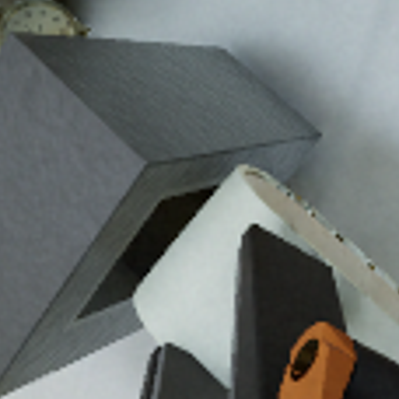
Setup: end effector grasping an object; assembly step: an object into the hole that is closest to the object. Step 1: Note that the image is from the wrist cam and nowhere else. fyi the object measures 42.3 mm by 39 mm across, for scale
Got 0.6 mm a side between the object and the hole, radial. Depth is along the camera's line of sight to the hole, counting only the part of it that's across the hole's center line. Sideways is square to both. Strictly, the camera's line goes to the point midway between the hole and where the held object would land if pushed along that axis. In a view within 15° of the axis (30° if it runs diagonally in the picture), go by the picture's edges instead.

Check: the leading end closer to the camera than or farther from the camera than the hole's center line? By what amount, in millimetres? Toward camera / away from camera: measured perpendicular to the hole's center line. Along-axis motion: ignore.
Hard to tell from this view: probably between 22 mm closer and 7 mm closer. I'd look again from closer, or from another side.
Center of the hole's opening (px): (155, 249)
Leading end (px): (191, 226)
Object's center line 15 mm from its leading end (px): (233, 266)
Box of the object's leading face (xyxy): [130, 162, 247, 288]
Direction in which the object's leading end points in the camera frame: [-0.71, -0.64, 0.28]
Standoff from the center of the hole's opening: 5 mm
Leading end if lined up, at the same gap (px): (168, 263)
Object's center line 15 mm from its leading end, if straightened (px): (233, 266)
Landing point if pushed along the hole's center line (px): (177, 212)
